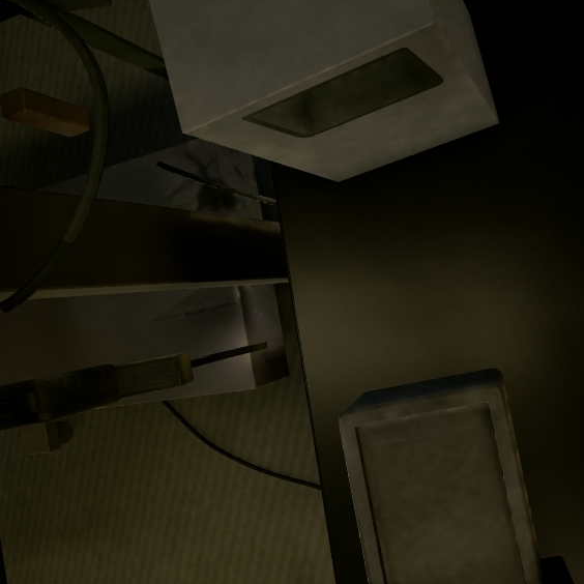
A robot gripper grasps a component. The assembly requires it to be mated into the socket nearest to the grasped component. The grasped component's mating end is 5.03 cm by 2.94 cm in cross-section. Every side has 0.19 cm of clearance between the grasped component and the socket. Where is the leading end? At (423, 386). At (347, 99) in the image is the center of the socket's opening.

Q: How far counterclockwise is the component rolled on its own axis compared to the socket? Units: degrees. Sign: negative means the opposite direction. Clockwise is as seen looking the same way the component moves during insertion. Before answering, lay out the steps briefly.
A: Across its leading end, its midline runs from (346, 401) to (501, 372)
Matched to the socket, that would run from (352, 396) to (501, 375)
So it's rolled about 14° clockwise
Answer: -14

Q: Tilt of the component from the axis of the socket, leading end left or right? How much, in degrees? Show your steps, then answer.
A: Leading end at (423, 386)
50 mm back along its center line: (456, 547)
If it were straight, that would be at (465, 546)
The difference has a component of 9.6 px left
At about 3.28 px/mm, that's 9.6 / 3.28 = 2.9 mm
Its back end leans asin(2.9 / 50) = 3° that way, so its leading end points right
Answer: right, 3°

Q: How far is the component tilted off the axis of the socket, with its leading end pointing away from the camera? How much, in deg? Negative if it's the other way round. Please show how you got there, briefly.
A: Leading end at (423, 386)
50 mm back along its center line: (456, 547)
If it were straight, that would be at (465, 546)
The difference has a component of 2.0 px away from the camera
At about 1.46 px/mm, that's 2.0 / 1.46 = 1.4 mm
Its back end leans asin(1.4 / 50) = 2° that way, so its leading end points towards the camera
Answer: -2

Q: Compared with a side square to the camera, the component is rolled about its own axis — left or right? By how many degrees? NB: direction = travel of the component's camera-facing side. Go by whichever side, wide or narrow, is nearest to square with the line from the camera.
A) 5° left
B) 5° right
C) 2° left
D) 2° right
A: A

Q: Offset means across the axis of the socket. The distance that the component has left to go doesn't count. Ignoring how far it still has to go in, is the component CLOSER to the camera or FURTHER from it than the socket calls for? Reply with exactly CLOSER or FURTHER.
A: CLOSER

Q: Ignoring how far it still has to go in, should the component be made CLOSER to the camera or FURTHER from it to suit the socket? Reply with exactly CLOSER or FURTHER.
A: FURTHER

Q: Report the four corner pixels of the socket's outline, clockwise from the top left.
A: (251, 116), (405, 49), (436, 84), (303, 138)

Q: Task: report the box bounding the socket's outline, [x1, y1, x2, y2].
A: [251, 49, 436, 138]

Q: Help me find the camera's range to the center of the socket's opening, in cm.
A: 19.2 cm

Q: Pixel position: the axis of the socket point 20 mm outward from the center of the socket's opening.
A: (362, 157)

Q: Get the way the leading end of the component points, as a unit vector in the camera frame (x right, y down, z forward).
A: [-0.20, -0.98, 0.01]

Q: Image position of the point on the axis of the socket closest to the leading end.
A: (422, 382)

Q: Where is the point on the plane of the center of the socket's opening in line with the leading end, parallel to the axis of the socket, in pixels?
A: (344, 89)
